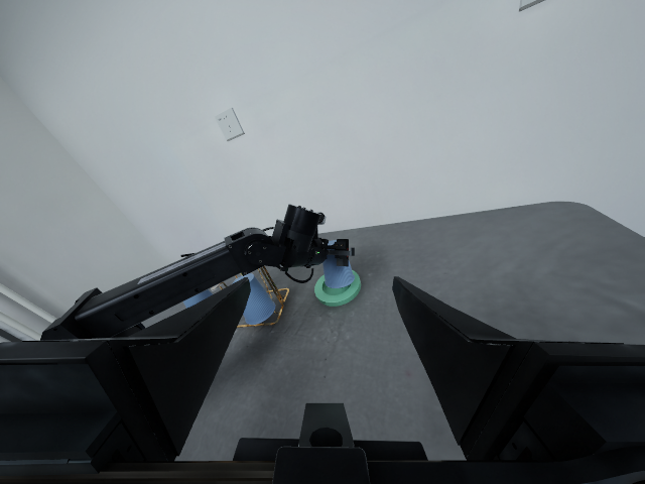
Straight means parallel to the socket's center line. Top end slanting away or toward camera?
away
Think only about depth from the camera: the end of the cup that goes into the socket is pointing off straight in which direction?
Toward the camera
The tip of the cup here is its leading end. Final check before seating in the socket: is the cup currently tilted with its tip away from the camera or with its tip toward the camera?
It is tilted with its tip 9° toward the camera.
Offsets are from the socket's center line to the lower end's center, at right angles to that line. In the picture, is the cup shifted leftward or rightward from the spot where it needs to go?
It's shifted rightward.
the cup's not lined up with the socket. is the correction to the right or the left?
to the left
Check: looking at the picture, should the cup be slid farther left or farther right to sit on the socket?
Farther left
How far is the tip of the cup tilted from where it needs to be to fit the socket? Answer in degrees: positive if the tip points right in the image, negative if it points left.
-7°
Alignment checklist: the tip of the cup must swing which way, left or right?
right
